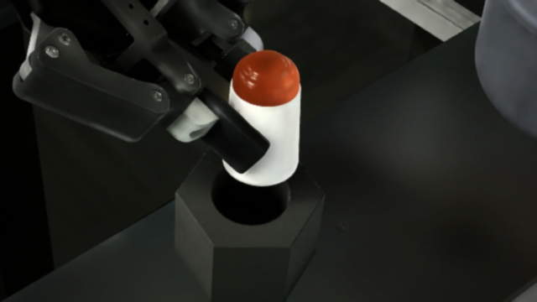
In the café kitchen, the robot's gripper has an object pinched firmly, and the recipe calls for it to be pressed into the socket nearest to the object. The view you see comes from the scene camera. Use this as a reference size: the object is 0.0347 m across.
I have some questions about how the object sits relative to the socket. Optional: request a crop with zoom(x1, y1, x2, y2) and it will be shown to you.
zoom(80, 10, 350, 280)
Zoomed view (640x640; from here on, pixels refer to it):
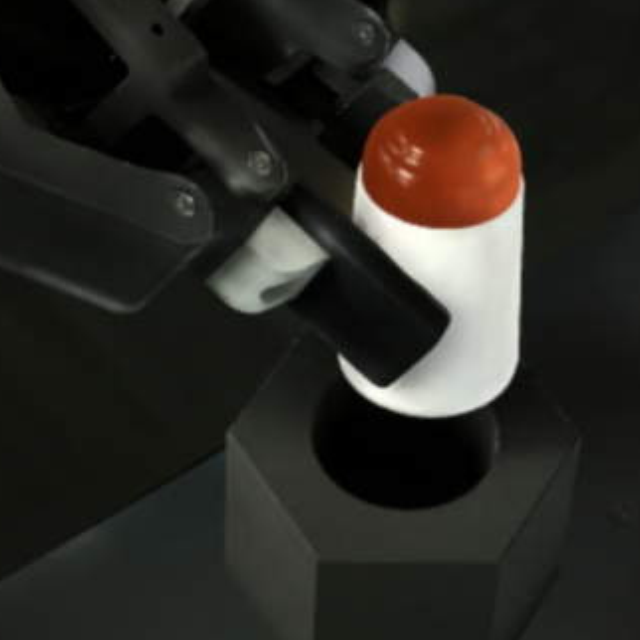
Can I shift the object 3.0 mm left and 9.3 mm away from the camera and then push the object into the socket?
No. That move goes the wrong way. Swing the object's back end 8 deg toward the camera, pivoting on its lower end. Shift the object 3.0 mm left and 9.3 mm toward the camera. Then guide it straight in.
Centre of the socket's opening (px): (404, 433)
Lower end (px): (426, 362)
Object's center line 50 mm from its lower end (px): (442, 160)
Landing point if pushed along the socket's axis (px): (423, 396)
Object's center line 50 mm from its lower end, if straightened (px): (442, 189)
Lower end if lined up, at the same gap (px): (407, 399)
